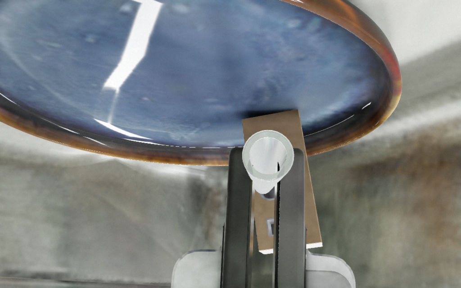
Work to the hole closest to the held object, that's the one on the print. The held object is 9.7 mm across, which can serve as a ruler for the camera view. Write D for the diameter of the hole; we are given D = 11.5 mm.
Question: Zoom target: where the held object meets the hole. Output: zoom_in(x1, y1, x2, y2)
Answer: zoom_in(210, 130, 310, 230)
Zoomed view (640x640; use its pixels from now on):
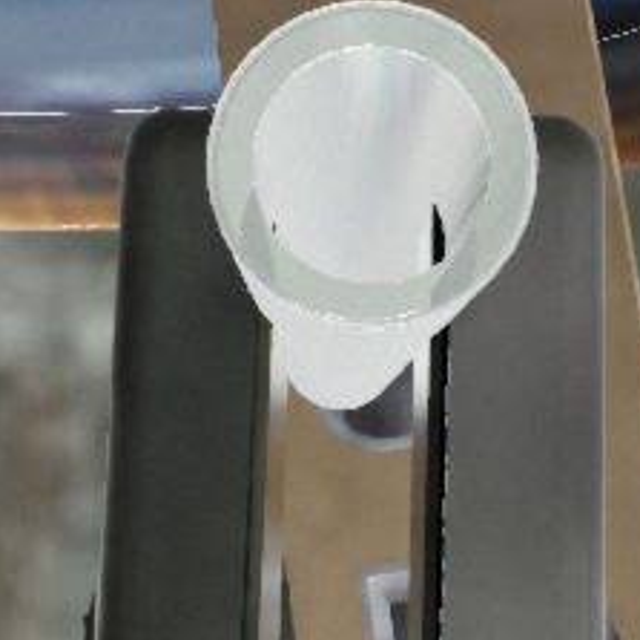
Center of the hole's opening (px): (385, 373)
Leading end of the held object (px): (339, 351)
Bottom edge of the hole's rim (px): (387, 439)
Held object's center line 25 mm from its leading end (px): (341, 340)
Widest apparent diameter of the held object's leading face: 117 px
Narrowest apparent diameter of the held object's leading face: 114 px
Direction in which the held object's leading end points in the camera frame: [0.07, 0.12, 0.99]
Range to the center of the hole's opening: 25.3 cm

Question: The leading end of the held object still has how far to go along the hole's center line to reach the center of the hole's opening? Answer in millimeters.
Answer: Hard to tell when looking along the axis: probably 0 to 19 mm. A look from the side would settle it.
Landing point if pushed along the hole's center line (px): (352, 372)
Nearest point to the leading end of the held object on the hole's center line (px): (373, 352)

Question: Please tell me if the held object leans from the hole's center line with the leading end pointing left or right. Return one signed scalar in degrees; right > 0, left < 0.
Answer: -8

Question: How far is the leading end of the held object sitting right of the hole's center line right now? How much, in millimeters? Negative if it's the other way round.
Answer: -2.9

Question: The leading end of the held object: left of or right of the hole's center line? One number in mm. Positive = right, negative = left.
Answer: -2.9

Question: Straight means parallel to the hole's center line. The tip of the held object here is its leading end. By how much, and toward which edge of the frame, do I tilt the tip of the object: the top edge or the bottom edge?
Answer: 11° toward the bottom edge
